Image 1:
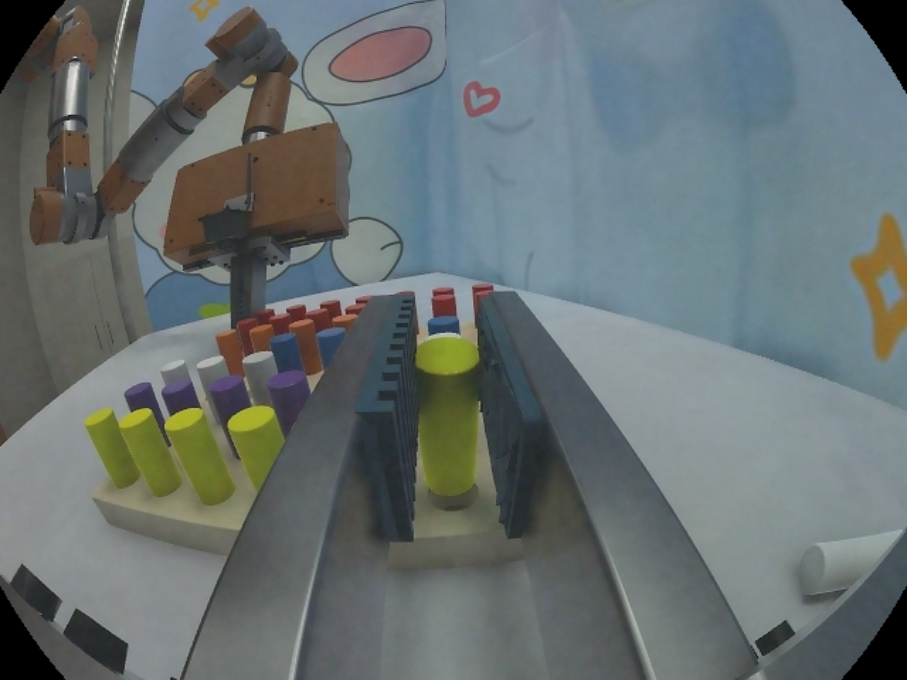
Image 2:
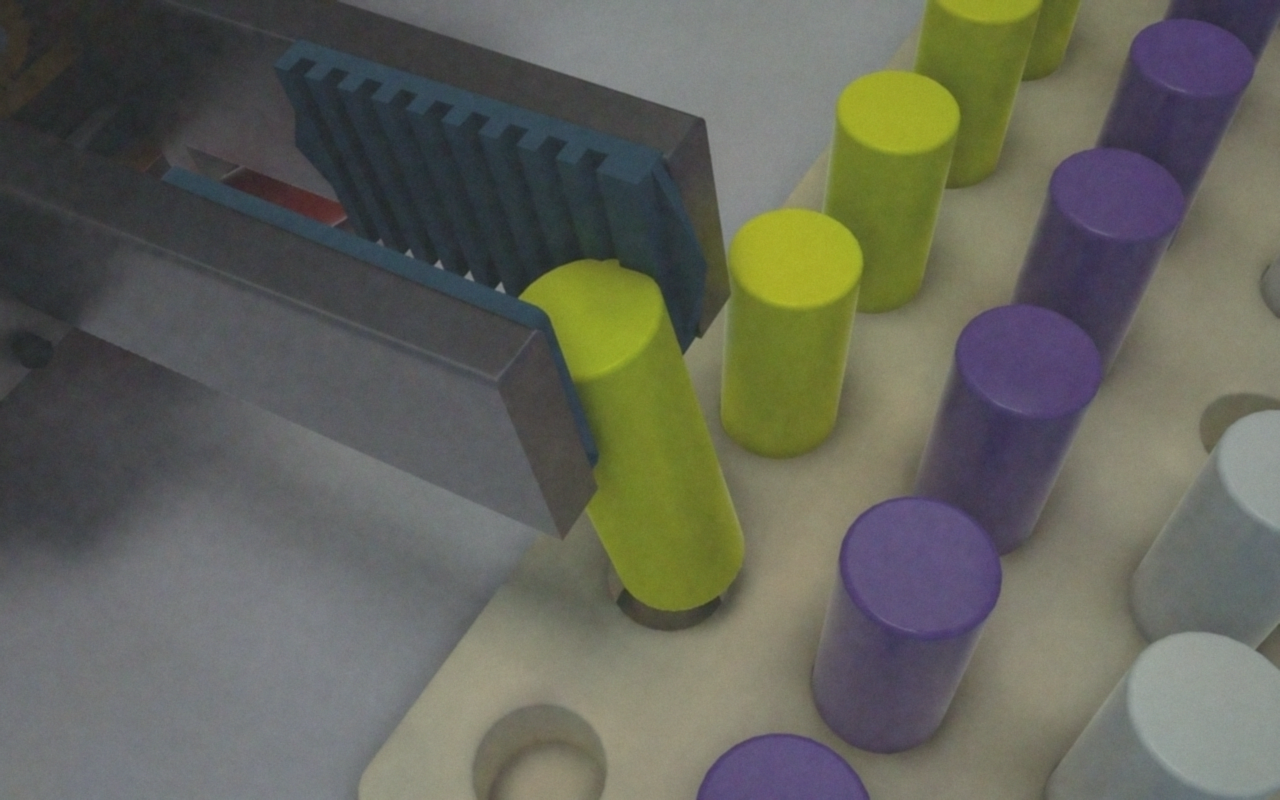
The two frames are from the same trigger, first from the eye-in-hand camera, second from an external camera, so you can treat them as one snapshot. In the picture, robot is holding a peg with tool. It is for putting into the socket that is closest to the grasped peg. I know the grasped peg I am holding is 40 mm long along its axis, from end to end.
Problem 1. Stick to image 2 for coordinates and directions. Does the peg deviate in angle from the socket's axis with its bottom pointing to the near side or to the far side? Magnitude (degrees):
3° to the near side
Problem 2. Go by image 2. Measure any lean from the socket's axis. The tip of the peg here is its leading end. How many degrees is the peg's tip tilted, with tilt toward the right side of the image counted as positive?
13°
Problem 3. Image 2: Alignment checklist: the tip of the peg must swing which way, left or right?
left
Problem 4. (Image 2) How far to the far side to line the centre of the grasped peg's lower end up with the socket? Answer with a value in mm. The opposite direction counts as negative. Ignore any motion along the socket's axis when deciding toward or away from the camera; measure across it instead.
1
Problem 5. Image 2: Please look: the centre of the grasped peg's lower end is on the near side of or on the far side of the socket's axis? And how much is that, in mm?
1 mm to the near side
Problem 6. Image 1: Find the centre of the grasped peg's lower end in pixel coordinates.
(450,475)
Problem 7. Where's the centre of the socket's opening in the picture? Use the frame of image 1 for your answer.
(453,493)
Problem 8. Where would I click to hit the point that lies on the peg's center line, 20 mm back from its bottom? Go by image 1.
(448,424)
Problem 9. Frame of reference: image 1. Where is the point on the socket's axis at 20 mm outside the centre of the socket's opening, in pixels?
(445,435)
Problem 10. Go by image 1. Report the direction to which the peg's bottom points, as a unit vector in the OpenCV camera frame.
[0.01, 0.86, 0.51]
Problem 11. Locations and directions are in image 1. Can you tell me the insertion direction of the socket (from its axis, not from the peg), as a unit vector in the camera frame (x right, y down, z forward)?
[0.09, 0.94, 0.32]
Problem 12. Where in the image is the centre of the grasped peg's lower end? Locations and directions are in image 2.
(681,554)
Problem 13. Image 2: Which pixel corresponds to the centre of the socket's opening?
(668,573)
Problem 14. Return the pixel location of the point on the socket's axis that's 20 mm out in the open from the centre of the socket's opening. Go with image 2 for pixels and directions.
(667,481)
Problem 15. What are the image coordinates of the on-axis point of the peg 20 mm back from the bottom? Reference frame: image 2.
(637,450)
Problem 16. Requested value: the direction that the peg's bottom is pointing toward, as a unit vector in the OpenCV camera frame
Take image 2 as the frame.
[0.24, 0.61, 0.76]
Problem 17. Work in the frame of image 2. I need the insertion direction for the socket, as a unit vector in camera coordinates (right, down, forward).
[0.03, 0.58, 0.81]
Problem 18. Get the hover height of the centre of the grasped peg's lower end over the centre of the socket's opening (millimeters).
5
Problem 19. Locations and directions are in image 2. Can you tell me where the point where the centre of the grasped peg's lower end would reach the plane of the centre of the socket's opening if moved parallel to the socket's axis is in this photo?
(681,577)
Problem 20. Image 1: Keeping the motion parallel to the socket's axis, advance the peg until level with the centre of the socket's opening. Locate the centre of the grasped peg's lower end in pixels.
(451,489)
